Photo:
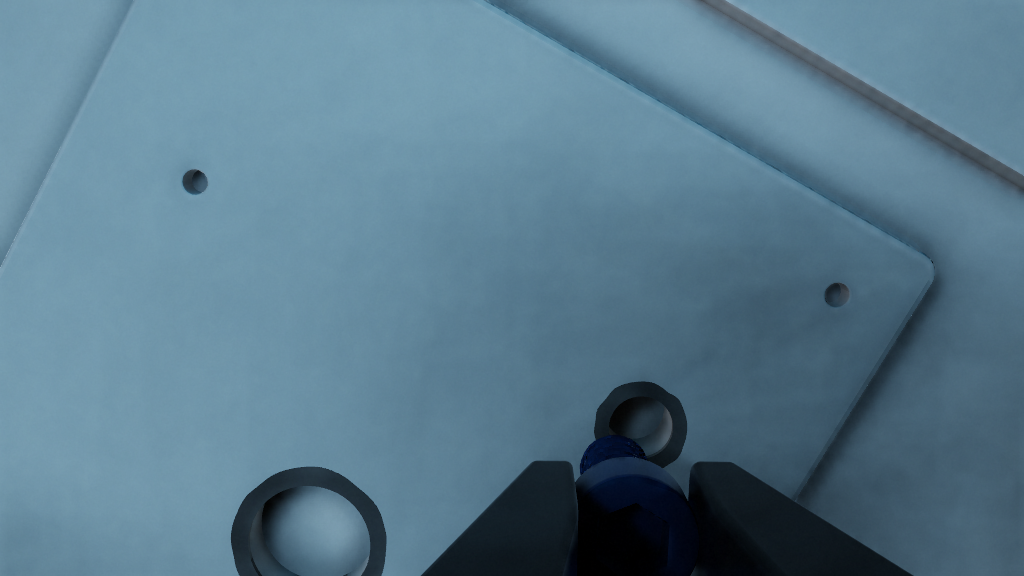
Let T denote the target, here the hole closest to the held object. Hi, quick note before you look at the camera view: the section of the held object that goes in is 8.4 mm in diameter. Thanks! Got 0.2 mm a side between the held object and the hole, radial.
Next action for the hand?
Swing the held object's tail end 5° away from the camera, pivoting on its leading end. Move the held object 4.9 mm right and 2.0 mm away from the camera. Then slide it straight in.
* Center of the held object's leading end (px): (614,467)
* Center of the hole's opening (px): (640,427)
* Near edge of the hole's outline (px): (630,397)
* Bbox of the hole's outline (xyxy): [609, 396, 673, 458]
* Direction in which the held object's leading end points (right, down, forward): [0.03, -0.07, 1.00]
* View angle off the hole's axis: 17°
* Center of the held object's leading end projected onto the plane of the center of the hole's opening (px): (602,425)
